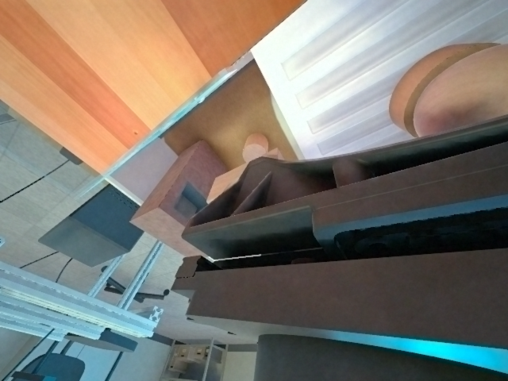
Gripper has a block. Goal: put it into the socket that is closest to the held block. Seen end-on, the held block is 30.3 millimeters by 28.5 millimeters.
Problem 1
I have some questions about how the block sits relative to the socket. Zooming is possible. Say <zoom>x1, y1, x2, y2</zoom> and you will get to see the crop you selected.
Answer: <zoom>140, 160, 240, 260</zoom>
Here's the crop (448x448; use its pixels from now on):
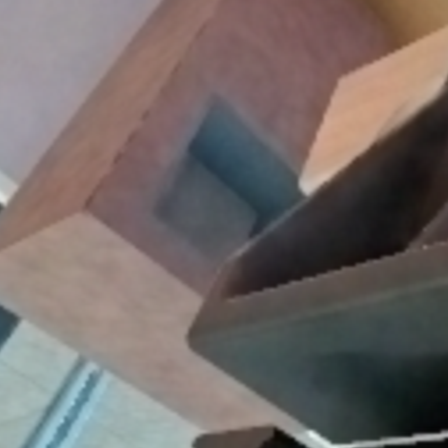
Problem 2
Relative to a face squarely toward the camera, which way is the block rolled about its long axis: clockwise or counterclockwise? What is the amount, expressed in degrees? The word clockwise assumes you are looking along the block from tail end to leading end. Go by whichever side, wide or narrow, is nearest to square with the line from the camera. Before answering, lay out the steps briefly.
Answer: Across its leading end, its midline runs from [318, 128] to [409, 222]
Square to the camera, that would run from [337, 109] to [395, 245]
So it's rolled about 34° counterclockwise
Answer: counterclockwise, 34 degrees
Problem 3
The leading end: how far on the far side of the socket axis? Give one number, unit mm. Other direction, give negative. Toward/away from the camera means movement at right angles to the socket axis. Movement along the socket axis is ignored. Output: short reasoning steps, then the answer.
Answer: Leading end at [366, 177], socket at [242, 200]
Gap along the axis ≈ 32.0 mm
Pushed straight in, it lands at [247, 228]
Its miss has a component of 6.7 px to the near side
Scale that way ≈ 3.42 px/mm
Offset = 6.7 / 3.42 = 2.0 mm
Answer: -2.0
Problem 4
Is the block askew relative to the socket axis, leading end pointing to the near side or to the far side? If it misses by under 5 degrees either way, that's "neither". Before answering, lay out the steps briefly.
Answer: If it were straight, the block would be seen about 56° from end-on
It's seen about 56° from end-on
Its tail end leans 56 - 56 = 0°
Answer: neither
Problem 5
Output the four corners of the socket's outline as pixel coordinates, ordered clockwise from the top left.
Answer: [215, 97], [313, 190], [270, 307], [150, 213]
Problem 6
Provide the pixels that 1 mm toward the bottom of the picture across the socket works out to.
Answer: 4.7
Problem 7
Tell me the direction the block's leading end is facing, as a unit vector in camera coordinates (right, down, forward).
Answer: [-0.85, 0.35, 0.38]
